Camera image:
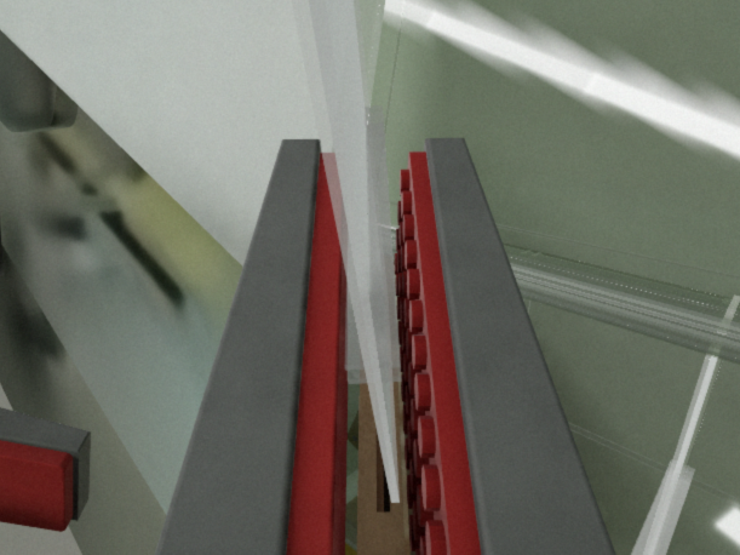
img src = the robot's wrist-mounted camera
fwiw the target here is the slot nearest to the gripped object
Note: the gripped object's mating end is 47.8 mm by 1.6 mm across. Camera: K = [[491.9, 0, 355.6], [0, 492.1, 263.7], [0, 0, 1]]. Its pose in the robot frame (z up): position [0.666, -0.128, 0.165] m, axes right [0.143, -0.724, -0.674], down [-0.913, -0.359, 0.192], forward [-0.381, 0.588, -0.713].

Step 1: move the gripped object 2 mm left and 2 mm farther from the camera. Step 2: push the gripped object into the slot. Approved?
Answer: Yes. It's already straight, so go ahead.
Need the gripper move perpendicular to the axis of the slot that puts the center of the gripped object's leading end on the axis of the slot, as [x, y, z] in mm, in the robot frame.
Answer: [0.3, 3.3, 0.5]
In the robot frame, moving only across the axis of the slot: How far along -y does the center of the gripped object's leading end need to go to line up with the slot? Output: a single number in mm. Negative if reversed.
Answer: -3
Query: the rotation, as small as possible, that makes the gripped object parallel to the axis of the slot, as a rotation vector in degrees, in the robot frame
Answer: [0, 0, 0]
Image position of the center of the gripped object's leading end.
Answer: (389, 390)
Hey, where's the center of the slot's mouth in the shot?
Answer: (381, 403)
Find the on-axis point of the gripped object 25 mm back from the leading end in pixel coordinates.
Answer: (382, 332)
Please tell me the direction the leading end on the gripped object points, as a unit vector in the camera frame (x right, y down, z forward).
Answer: [0.11, 0.63, 0.77]
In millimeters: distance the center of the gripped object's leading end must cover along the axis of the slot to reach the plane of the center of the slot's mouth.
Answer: 12 mm
